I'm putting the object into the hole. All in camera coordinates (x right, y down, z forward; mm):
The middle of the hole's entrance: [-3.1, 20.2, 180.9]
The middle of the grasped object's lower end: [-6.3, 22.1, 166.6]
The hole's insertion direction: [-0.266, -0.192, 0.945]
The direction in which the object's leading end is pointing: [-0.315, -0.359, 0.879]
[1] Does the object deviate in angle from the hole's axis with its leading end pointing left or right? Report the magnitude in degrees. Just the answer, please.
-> Left, 3 degrees

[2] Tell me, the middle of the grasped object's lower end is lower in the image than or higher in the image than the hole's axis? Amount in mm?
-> Higher, 1.0 mm

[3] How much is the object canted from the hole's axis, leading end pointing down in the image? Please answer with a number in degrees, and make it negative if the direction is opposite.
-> -10

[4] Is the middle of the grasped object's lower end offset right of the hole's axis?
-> No
